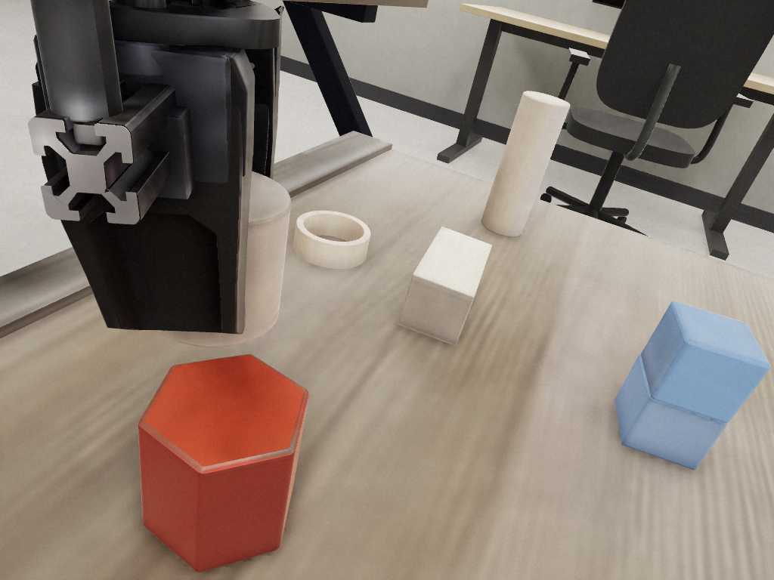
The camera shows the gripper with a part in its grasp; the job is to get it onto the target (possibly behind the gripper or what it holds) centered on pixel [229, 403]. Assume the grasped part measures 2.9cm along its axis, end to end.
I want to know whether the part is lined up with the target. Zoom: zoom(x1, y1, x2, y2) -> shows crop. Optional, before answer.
zoom(0, 160, 420, 580)
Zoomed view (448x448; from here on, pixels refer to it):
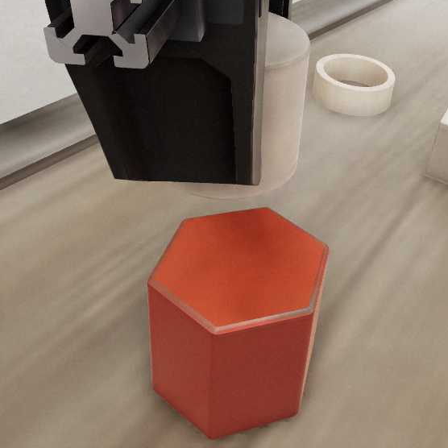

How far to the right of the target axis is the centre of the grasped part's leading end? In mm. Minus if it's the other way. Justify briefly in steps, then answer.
Leading end at [228, 159], target at [244, 260]
Gap along the axis ≈ 26.8 mm
Pushed straight on, it lands at [224, 251]
Its miss has a component of 21.1 px to the left
Scale that way ≈ 4.4 px/mm
Offset = 21.1 / 4.4 = 4.8 mm
So: -4.8

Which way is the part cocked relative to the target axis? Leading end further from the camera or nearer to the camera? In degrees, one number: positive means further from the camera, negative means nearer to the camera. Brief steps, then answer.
If it were straight, the part would be seen about 54° from end-on
It's seen about 55° from end-on
Its back end leans 55 - 54 = 1° further from the camera, so its leading end points nearer to the camera
So: -1

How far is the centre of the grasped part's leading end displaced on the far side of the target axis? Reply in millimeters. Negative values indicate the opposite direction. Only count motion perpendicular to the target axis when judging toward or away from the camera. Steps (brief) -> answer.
Leading end at [228, 159], target at [244, 260]
Gap along the axis ≈ 26.8 mm
Pushed straight on, it lands at [224, 251]
Its miss has a component of 8.7 px further from the camera
Scale that way ≈ 3.02 px/mm
Offset = 8.7 / 3.02 = 2.9 mm
So: 2.9

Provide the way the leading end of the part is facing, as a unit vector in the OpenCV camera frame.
[-0.19, 0.84, 0.51]

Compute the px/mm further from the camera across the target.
3.1

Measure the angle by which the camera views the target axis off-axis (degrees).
45°
